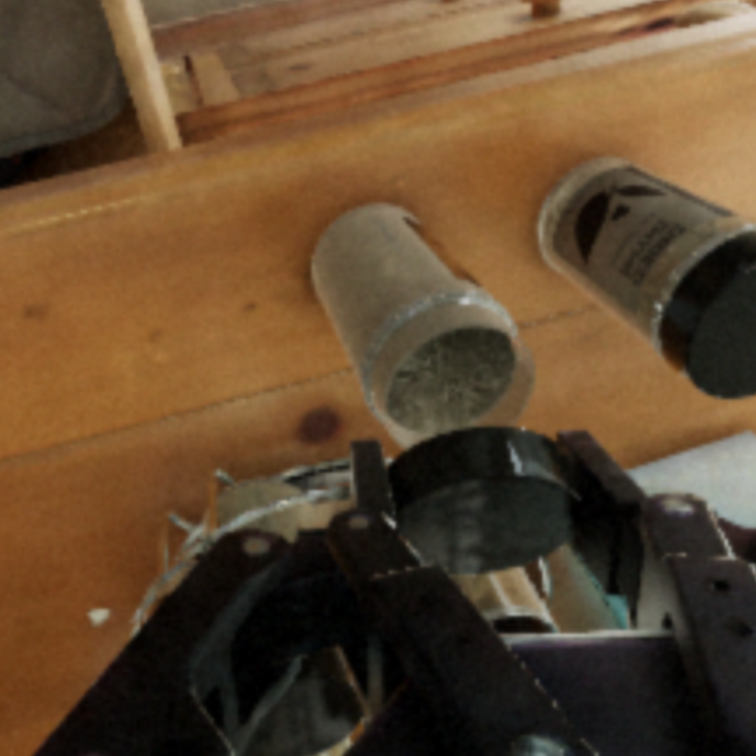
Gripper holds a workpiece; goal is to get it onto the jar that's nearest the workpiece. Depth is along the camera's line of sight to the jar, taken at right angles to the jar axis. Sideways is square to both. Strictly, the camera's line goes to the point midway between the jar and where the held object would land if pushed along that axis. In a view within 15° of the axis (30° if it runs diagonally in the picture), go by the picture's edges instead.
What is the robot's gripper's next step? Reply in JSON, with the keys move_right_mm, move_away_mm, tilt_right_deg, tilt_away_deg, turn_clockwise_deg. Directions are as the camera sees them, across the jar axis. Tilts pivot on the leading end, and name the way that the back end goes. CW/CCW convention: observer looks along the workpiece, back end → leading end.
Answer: {"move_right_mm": 8.6, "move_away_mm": -7.6, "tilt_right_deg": 17, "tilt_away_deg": -10, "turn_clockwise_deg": 0}
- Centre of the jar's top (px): [459, 394]
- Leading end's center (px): [472, 483]
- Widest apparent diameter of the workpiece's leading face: 194 px
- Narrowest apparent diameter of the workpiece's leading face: 103 px
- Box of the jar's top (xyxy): [382, 322, 536, 459]
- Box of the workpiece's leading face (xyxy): [378, 424, 571, 531]
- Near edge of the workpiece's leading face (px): [434, 435]
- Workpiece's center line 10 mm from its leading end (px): [480, 521]
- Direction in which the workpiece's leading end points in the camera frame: [-0.02, -0.78, 0.63]
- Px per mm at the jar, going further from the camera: 3.1
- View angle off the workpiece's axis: 58°
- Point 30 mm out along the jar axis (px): [510, 469]
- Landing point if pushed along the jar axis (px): [442, 432]
